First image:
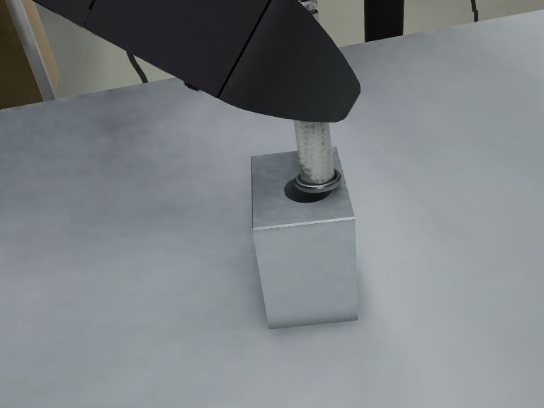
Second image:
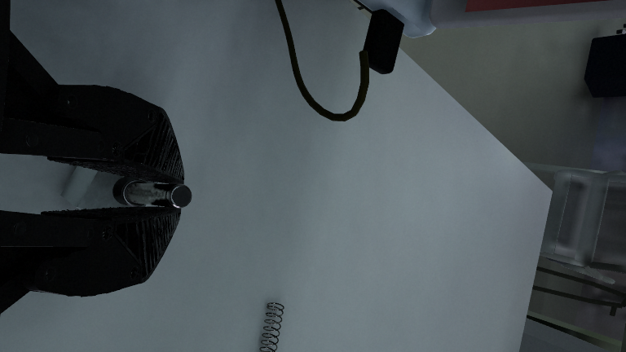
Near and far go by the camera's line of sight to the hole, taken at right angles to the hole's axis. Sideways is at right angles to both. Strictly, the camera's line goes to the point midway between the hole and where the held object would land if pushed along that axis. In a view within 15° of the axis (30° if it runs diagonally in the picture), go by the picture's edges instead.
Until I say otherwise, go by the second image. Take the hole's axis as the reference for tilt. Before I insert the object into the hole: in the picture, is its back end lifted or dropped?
Lifted
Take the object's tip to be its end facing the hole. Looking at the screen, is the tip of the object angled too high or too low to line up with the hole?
Too low
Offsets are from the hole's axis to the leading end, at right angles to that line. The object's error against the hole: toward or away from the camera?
Away
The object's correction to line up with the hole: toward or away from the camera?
Toward
